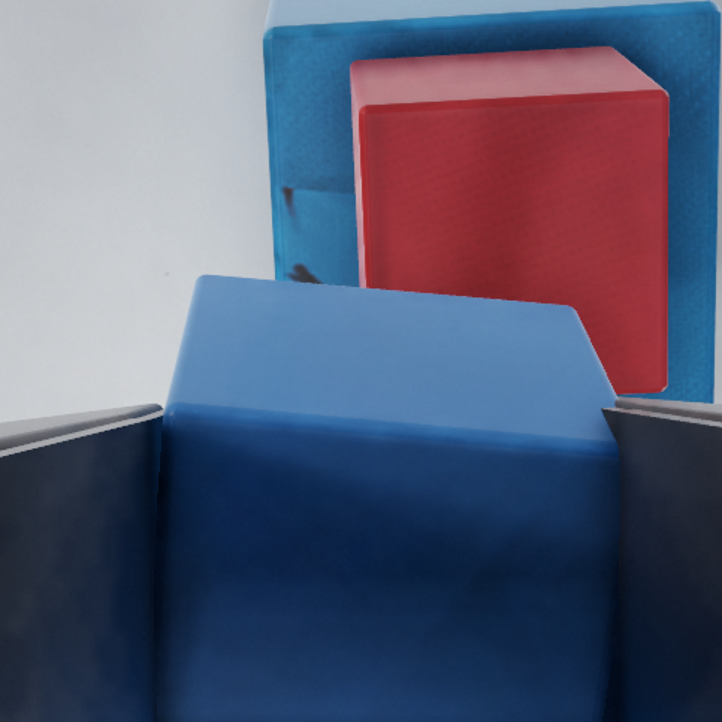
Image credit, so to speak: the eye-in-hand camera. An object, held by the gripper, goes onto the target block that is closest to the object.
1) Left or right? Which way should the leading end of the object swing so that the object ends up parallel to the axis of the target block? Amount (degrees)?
0°
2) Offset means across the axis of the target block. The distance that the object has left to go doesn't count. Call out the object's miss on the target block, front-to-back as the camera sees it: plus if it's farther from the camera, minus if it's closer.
+5 mm
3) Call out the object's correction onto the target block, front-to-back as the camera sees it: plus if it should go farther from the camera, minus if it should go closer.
-5 mm
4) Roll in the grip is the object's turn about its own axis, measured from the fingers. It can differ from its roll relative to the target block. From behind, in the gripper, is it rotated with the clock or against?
with
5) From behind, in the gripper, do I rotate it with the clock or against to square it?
against
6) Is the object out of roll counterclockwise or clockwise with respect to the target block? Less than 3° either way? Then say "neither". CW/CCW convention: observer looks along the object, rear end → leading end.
clockwise
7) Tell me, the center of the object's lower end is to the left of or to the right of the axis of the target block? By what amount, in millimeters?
16 mm left
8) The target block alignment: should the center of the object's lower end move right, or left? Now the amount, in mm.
16 mm right
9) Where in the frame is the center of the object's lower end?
[366, 461]
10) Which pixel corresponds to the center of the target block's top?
[516, 253]
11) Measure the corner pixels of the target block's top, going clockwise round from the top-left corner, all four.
[357, 105], [672, 88], [670, 396], [369, 407]
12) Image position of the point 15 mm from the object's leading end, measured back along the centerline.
[371, 545]
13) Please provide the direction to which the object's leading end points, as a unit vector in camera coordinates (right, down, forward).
[0.07, -0.27, 0.96]
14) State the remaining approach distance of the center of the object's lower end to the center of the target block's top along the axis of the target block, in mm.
30 mm
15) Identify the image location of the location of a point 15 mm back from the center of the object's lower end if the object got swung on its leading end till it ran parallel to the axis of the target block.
[372, 544]
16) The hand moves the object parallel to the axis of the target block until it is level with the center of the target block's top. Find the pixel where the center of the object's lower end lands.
[357, 338]
